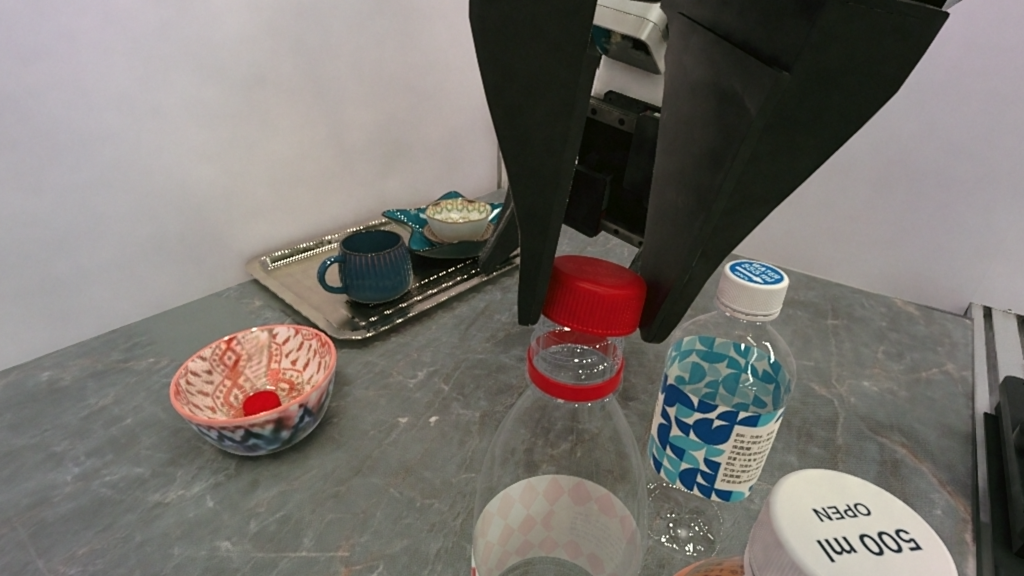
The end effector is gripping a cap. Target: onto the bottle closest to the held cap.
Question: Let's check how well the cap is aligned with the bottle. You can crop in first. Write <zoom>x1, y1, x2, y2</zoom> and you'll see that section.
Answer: <zoom>500, 210, 670, 380</zoom>
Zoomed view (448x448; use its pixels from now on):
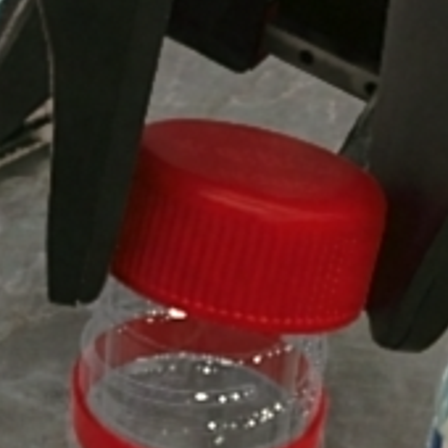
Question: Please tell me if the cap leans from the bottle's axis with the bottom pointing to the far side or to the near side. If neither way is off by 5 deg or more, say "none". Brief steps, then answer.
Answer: If it were straight, the cap would be seen about 58° from end-on
It's seen about 69° from end-on
Its top leans 69 - 58 = 11° to the far side, so its bottom points to the near side
=> near side
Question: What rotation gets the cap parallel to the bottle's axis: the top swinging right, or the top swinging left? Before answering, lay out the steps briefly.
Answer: Bottom at (227, 271)
10 mm back along its center line: (249, 182)
If it were straight, that would be at (236, 187)
The difference has a component of 12.8 px right
At about 9.98 px/mm, that's 12.8 / 9.98 = 1.3 mm
Its top leans asin(1.3 / 10) = 7° that way, so its bottom points left
=> left
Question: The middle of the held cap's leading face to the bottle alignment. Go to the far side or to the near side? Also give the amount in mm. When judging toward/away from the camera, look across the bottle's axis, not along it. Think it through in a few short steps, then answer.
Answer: Bottom at (227, 271), bottle at (207, 295)
Gap along the axis ≈ 4.1 mm
Pushed straight on, it lands at (223, 303)
Its miss has a component of 6.3 px to the near side
Scale that way ≈ 5.17 px/mm
Offset = 6.3 / 5.17 = 1.2 mm
=> 1.2 mm to the far side
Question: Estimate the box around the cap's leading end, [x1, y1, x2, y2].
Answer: [93, 217, 363, 335]
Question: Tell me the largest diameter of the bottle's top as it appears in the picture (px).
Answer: 228
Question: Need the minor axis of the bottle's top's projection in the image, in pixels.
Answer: 124
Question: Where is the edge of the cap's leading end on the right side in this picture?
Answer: (363, 302)
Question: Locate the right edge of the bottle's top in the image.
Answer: (323, 308)
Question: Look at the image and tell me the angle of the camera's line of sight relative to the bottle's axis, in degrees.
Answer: 57
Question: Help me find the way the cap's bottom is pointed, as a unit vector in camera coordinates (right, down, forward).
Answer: [-0.17, 0.92, 0.35]
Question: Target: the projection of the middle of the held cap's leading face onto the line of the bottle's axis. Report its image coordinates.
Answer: (210, 263)
